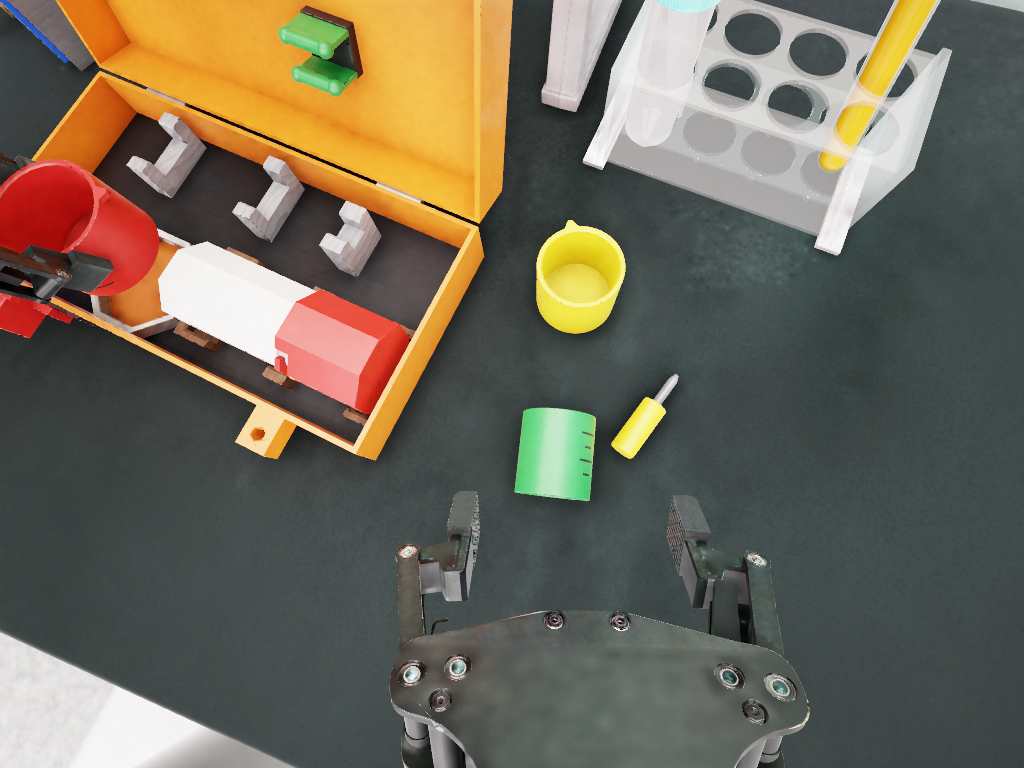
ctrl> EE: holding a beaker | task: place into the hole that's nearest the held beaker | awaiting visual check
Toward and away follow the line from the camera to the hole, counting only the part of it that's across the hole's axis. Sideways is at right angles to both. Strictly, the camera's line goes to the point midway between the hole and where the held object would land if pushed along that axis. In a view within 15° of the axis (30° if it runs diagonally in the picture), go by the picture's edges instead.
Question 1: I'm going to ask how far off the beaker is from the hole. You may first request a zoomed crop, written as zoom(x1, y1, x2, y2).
zoom(20, 160, 270, 410)
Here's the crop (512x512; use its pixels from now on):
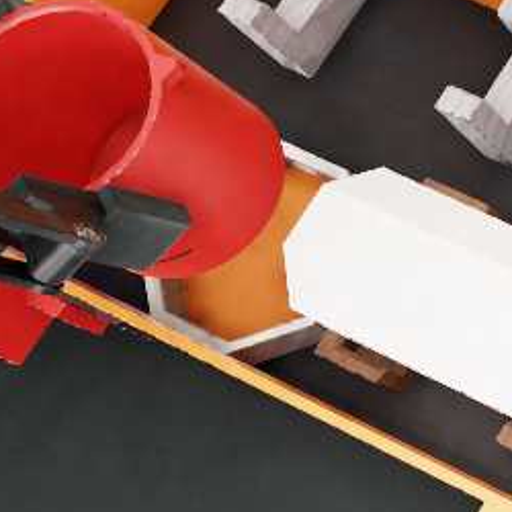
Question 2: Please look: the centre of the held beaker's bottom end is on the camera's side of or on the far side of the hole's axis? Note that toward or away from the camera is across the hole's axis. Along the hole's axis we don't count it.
camera's side
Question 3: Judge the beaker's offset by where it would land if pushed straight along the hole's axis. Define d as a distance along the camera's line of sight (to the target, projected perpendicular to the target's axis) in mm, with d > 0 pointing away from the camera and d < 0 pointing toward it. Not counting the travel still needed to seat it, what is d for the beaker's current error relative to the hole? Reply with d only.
-3.1
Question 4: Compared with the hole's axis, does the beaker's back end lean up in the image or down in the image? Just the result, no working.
down
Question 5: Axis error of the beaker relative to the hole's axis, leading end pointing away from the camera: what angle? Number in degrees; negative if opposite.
1
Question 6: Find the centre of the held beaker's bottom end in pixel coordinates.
(187, 183)
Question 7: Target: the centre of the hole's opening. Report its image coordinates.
(249, 243)
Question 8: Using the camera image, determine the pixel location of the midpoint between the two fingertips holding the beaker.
(101, 140)
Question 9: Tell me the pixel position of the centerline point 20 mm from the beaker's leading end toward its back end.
(125, 148)
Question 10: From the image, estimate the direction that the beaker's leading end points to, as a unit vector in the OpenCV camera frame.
[0.04, 0.20, 0.98]
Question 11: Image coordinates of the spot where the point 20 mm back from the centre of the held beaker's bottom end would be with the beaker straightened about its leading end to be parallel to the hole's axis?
(125, 146)
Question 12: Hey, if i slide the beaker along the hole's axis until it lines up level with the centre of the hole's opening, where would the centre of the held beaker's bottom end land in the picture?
(268, 233)
